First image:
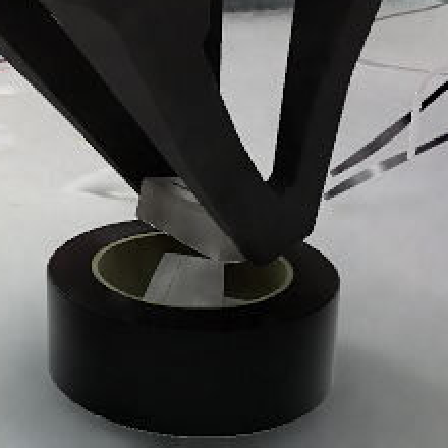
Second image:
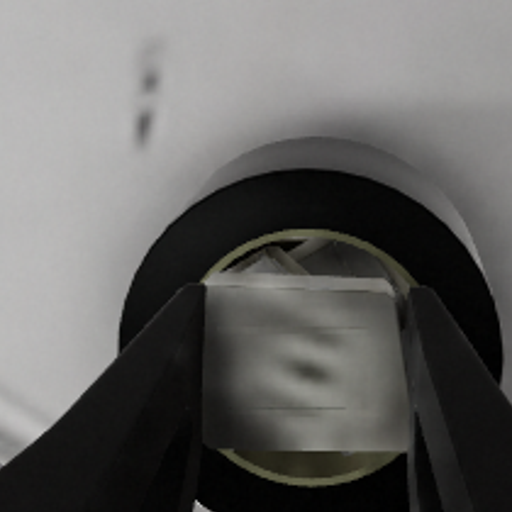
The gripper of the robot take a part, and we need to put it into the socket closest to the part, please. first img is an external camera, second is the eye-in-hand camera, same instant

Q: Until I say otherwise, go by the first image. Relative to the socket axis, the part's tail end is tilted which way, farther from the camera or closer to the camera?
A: Farther

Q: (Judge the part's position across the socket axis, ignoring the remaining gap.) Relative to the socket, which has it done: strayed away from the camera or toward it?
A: away

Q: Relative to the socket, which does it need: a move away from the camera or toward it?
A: toward

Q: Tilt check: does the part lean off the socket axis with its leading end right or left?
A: Left

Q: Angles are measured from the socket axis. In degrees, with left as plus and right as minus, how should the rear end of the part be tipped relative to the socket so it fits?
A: +10°

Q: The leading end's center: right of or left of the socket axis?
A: Right
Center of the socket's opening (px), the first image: (191, 265)
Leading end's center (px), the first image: (211, 237)
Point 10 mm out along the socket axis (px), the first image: (192, 218)
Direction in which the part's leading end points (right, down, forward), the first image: [-0.19, 0.97, 0.17]
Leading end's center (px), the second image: (309, 348)
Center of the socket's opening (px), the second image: (309, 359)
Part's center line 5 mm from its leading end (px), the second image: (307, 359)
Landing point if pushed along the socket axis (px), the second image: (311, 330)
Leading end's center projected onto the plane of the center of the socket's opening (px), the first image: (210, 261)

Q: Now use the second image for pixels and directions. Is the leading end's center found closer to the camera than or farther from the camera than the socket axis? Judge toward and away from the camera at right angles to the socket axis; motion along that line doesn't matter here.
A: Closer

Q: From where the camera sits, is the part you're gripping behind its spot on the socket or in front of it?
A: In front
